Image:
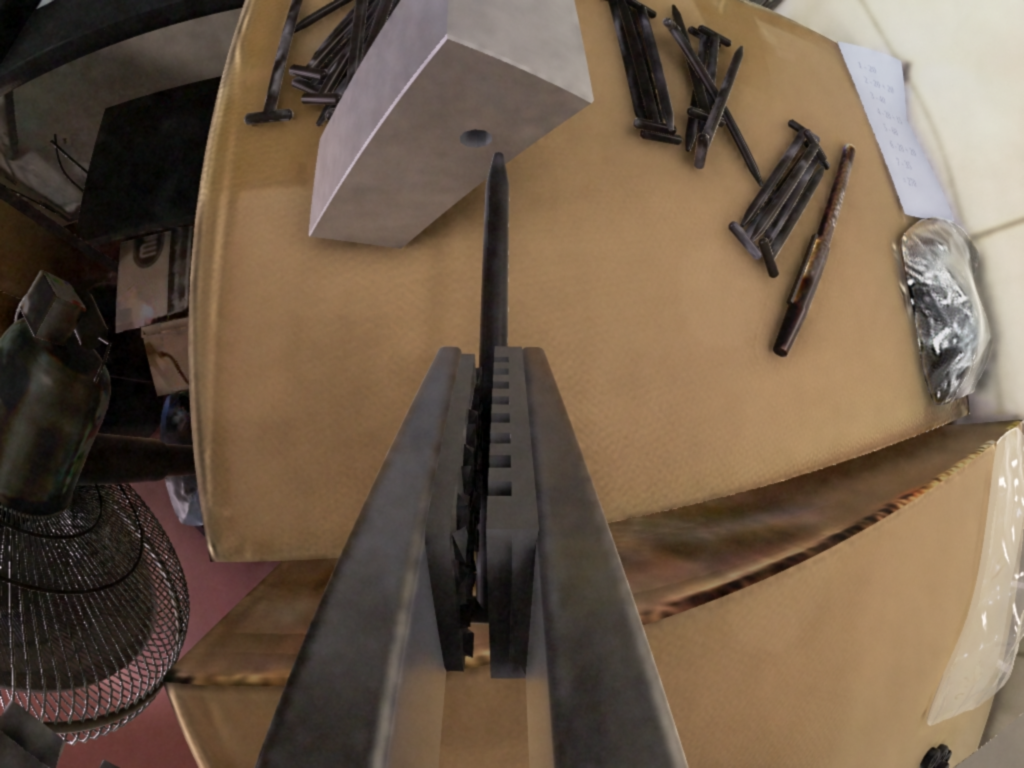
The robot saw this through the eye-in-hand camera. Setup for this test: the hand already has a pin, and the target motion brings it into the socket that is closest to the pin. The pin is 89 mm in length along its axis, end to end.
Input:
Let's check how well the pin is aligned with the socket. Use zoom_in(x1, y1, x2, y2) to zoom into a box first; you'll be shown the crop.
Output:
zoom_in(400, 90, 610, 300)
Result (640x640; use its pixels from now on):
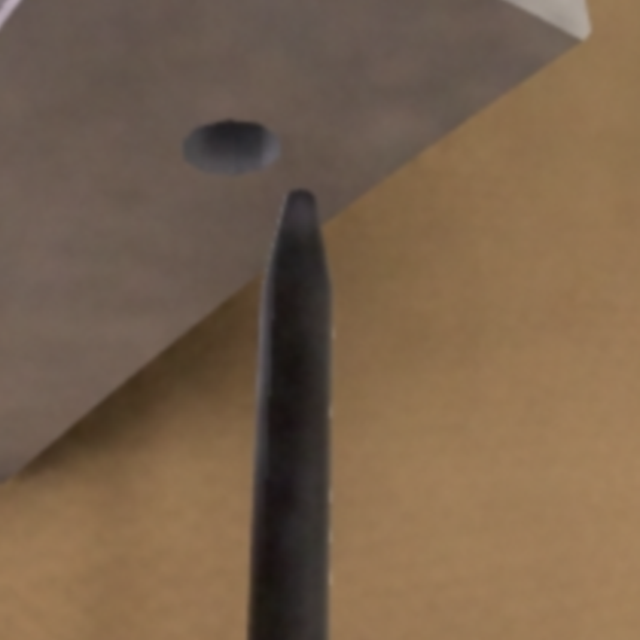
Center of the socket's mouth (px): (231, 148)
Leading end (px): (300, 193)
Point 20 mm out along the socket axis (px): (237, 401)
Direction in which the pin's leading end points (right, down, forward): [0.01, -0.98, 0.20]
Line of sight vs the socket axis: 55 degrees
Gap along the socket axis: 3.7 mm
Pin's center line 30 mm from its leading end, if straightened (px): (319, 603)
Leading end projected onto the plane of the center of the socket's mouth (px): (298, 149)

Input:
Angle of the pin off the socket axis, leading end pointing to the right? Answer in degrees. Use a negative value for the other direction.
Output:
+3

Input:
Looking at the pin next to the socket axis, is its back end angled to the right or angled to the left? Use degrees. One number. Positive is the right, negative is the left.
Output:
-3

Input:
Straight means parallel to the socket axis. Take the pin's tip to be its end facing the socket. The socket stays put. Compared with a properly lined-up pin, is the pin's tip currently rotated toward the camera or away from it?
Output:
The tip is rotated 7° away from the camera.

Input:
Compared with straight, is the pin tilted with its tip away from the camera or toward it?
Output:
It's tilted with its tip away from the camera.

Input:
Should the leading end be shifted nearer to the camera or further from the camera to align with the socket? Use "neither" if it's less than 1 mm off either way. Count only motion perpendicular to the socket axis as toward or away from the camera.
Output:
neither

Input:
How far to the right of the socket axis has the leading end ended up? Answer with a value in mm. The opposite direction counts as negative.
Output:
+4.6

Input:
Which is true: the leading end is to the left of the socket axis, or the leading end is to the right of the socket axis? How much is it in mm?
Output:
Right, 4.6 mm
